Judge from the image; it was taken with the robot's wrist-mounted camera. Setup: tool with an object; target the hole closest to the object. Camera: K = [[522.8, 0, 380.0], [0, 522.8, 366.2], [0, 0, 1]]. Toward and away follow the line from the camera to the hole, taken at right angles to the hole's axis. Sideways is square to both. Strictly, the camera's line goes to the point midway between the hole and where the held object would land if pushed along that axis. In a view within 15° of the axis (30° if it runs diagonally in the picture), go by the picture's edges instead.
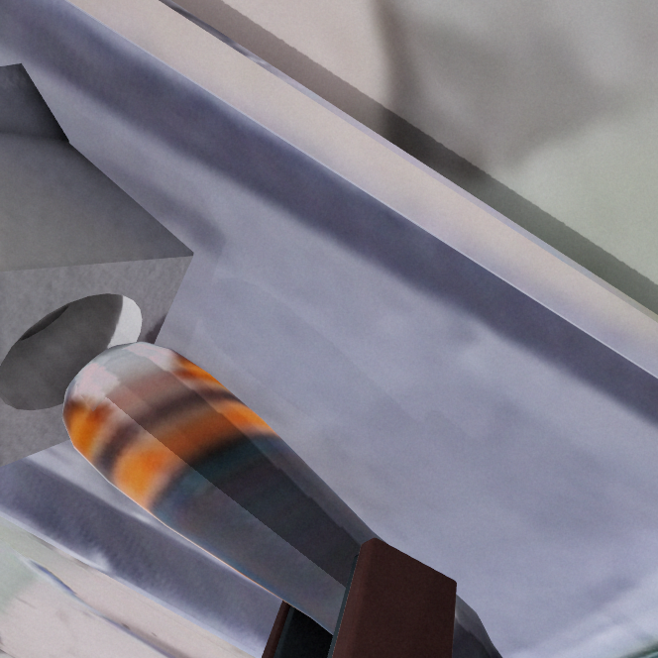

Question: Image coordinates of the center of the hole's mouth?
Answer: (76, 353)
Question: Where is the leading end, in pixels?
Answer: (90, 367)
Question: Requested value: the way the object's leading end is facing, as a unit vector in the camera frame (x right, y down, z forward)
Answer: [-0.75, -0.66, -0.11]
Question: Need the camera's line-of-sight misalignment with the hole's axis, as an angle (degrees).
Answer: 58°
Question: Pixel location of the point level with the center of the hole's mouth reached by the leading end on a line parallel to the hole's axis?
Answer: (76, 354)
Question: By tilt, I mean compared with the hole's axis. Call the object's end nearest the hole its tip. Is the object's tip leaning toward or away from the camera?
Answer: It's leaning toward the camera.
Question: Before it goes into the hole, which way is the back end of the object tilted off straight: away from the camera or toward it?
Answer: The back end is tilted 15° away from the camera.
